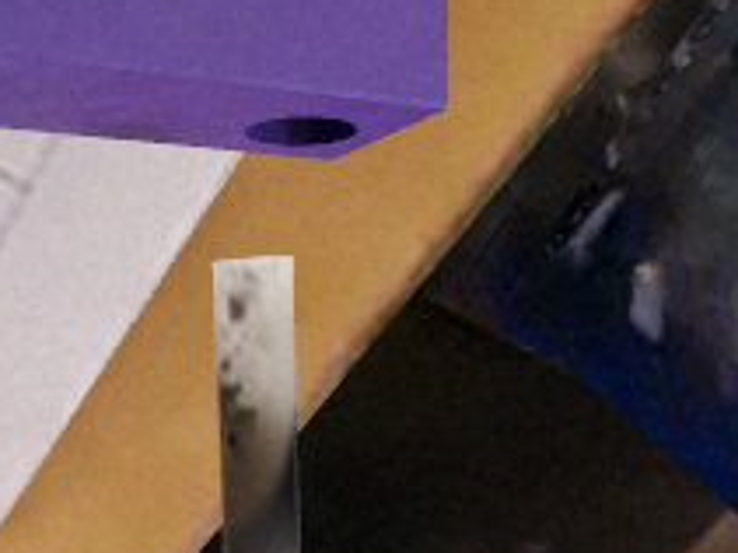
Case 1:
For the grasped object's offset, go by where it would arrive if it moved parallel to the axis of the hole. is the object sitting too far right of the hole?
no
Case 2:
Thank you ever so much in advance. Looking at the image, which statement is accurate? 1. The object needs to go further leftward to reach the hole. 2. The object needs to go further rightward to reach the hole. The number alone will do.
2
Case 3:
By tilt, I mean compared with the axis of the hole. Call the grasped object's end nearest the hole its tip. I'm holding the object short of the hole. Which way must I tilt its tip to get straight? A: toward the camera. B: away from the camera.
B
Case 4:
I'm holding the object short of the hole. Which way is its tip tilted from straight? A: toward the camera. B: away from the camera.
A
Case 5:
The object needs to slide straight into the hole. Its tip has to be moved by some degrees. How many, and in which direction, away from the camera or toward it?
5 degrees, away from the camera.
